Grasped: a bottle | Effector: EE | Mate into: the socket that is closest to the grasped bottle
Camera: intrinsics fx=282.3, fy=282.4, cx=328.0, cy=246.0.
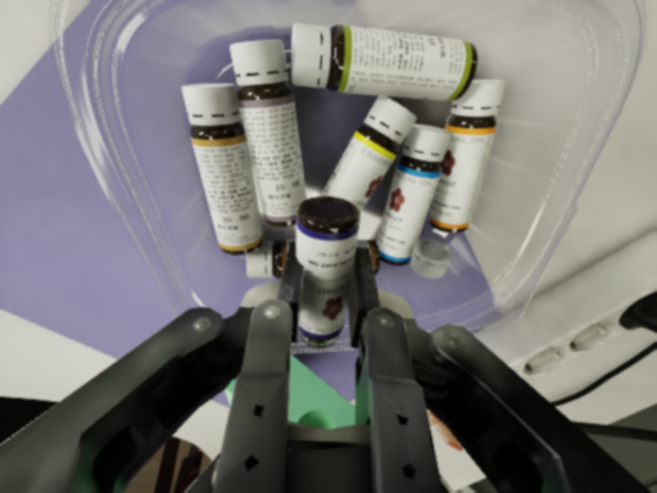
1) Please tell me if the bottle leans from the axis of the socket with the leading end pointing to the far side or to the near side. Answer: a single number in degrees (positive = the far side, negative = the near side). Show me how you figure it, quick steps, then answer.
Leading end at (319, 333)
50 mm back along its center line: (325, 253)
If it were straight, that would be at (317, 251)
The difference has a component of 1.4 px to the near side
At about 1.38 px/mm, that's 1.4 / 1.38 = 1.0 mm
Its back end leans asin(1.0 / 50) = 1° that way, so its leading end points to the far side
Answer: 1
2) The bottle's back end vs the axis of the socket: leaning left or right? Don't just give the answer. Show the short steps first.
Leading end at (319, 333)
50 mm back along its center line: (325, 253)
If it were straight, that would be at (317, 251)
The difference has a component of 7.9 px right
At about 2.44 px/mm, that's 7.9 / 2.44 = 3.2 mm
Its back end leans asin(3.2 / 50) = 4° that way, so its leading end points left
Answer: Right
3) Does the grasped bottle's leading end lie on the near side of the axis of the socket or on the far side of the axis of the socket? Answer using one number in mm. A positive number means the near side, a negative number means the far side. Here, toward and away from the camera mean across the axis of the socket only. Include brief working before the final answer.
Leading end at (319, 333), socket at (315, 431)
Gap along the axis ≈ 75.3 mm
Pushed straight in, it lands at (321, 410)
Its miss has a component of 20.9 px to the far side
Scale that way ≈ 1.67 px/mm
Offset = 20.9 / 1.67 = 12.5 mm
Answer: -12.5
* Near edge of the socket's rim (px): (315, 455)
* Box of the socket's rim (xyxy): [294, 410, 335, 455]
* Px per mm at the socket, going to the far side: 1.8
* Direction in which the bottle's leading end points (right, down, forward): [-0.07, 0.83, 0.56]
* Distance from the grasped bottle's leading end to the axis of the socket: 13.2 mm
